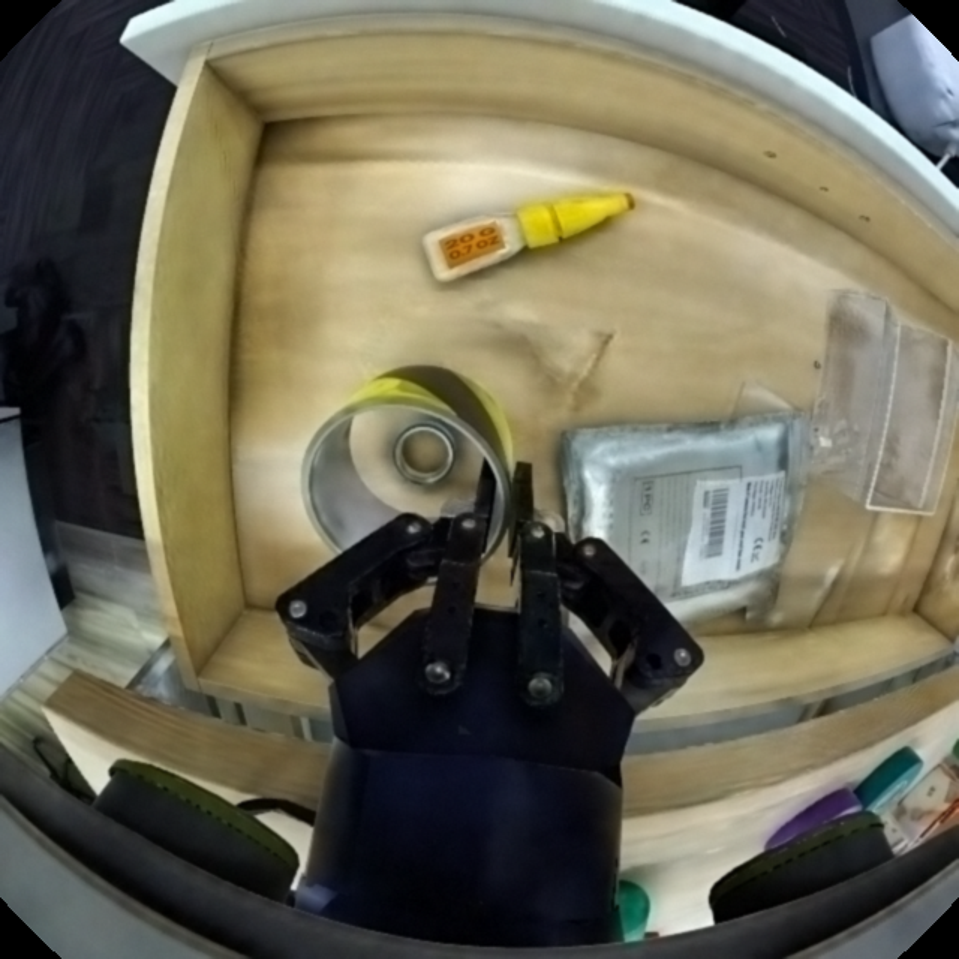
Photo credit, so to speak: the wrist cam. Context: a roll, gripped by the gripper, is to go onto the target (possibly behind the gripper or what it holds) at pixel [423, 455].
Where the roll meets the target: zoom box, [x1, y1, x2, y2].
[320, 350, 560, 590]
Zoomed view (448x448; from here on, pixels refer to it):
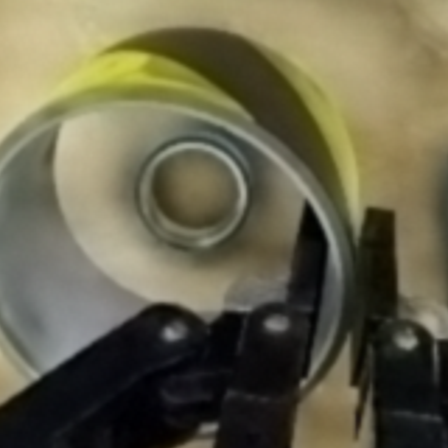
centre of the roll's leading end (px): (193, 186)
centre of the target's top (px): (192, 195)
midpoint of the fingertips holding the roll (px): (344, 236)
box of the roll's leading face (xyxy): [40, 26, 357, 323]
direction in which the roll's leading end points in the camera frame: [0.07, -0.46, 0.89]
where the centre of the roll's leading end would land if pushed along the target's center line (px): (199, 171)
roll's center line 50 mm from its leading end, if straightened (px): (173, 239)

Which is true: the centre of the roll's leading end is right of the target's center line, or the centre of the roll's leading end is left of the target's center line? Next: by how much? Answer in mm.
right, 2.2 mm

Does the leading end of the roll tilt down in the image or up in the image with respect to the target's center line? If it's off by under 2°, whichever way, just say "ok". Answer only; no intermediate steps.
up

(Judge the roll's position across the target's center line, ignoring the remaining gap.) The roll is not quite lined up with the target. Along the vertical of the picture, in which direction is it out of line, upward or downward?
Upward

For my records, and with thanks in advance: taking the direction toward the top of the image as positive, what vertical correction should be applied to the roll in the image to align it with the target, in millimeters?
-7.0 mm

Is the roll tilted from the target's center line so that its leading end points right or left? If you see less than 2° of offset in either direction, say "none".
right
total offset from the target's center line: 7.4 mm
